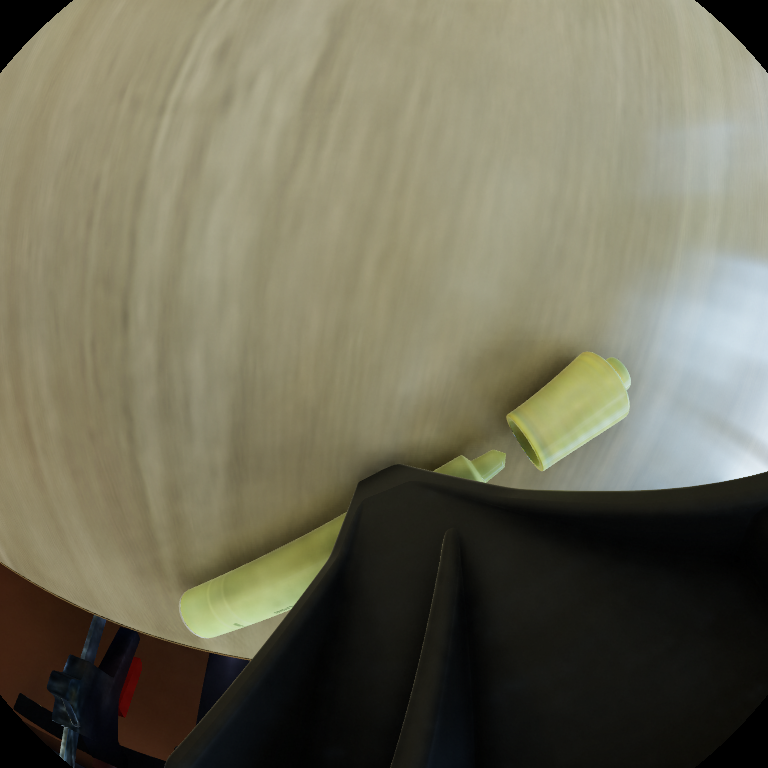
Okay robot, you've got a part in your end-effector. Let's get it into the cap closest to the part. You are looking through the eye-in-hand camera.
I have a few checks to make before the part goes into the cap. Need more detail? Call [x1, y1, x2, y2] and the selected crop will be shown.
[430, 380, 550, 500]
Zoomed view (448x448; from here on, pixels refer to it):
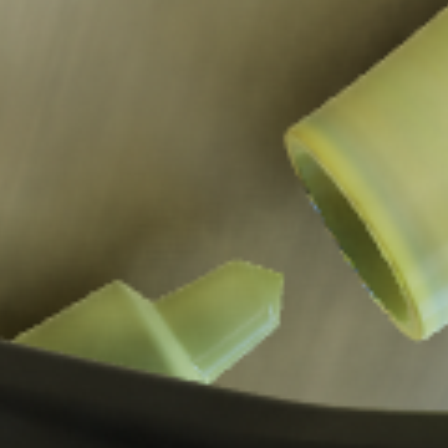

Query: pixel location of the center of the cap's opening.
(352, 237)

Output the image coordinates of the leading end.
(282, 274)

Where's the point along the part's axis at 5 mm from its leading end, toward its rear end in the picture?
(218, 318)

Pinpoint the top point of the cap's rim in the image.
(296, 151)

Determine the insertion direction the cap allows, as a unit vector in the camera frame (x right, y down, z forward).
[0.83, -0.54, -0.10]

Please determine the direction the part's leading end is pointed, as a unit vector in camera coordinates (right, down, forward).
[0.83, -0.56, -0.08]

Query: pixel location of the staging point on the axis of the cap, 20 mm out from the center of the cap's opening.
(77, 413)

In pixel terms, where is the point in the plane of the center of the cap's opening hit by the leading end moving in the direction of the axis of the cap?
(341, 235)

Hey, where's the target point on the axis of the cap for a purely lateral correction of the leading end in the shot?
(291, 278)

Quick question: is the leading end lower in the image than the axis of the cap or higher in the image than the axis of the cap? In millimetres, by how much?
Higher, 1 mm

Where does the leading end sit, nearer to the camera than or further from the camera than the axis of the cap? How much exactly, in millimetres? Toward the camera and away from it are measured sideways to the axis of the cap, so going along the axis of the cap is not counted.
Further, 4 mm

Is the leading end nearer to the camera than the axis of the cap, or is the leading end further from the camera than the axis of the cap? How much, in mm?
Further, 4 mm
